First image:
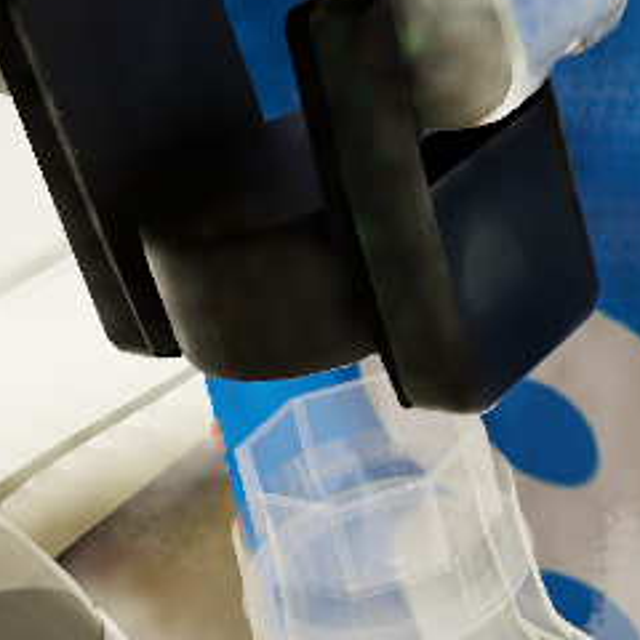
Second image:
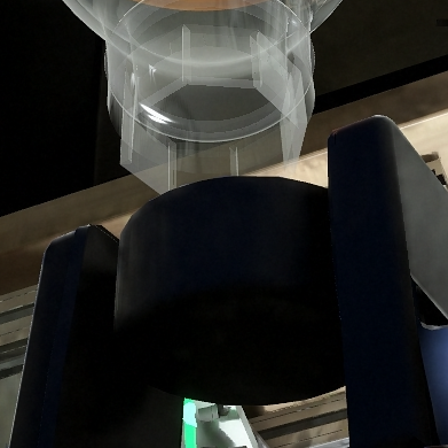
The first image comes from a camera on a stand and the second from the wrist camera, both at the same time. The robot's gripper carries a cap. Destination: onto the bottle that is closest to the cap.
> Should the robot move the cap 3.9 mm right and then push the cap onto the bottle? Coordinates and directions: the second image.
No. That move goes the wrong way. Tilt the cap's rear end 4 degrees right and 6 degrees to the near side, pivoting on its leading end. Move the cap 3.9 mm left. Then guide it straight on.
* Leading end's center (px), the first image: (341, 291)
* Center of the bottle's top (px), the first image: (358, 437)
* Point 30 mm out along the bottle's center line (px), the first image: (292, 154)
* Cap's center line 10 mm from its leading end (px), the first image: (305, 194)
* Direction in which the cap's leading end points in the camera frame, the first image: [0.27, 0.89, 0.36]
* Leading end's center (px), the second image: (250, 249)
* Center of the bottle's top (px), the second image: (212, 144)
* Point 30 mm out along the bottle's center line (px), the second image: (221, 349)
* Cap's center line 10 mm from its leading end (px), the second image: (250, 328)
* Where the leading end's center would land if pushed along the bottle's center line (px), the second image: (242, 139)
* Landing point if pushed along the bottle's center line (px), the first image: (378, 453)

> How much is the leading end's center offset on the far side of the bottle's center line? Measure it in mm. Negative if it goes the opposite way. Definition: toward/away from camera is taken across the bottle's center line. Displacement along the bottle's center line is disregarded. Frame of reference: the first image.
-3.6

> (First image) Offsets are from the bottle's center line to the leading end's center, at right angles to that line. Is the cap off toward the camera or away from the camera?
toward the camera
